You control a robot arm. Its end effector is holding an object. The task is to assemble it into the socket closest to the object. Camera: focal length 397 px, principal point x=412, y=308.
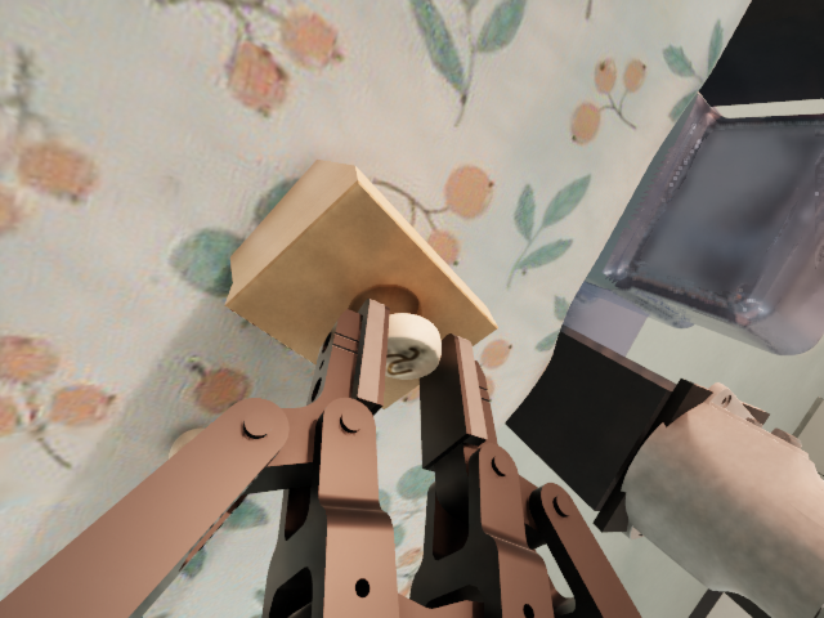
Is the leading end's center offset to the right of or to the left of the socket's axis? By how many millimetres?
right, 5 mm

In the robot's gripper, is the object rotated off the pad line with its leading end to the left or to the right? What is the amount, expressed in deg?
0 deg

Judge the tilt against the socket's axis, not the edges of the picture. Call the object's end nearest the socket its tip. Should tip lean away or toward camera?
away

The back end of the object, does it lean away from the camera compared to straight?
Yes

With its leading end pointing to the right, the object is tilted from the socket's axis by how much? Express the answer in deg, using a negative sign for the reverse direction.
+14

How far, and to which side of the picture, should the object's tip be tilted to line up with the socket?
14° to the left
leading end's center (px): x=404, y=335
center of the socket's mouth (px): x=384, y=316
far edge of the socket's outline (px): x=391, y=344
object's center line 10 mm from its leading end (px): x=402, y=360
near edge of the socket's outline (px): x=377, y=284
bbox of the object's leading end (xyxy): [369, 311, 440, 356]
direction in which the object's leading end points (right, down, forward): [0.05, -0.73, 0.68]
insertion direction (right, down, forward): [-0.17, -0.57, 0.81]
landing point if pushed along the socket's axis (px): x=399, y=314
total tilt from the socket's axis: 17 deg
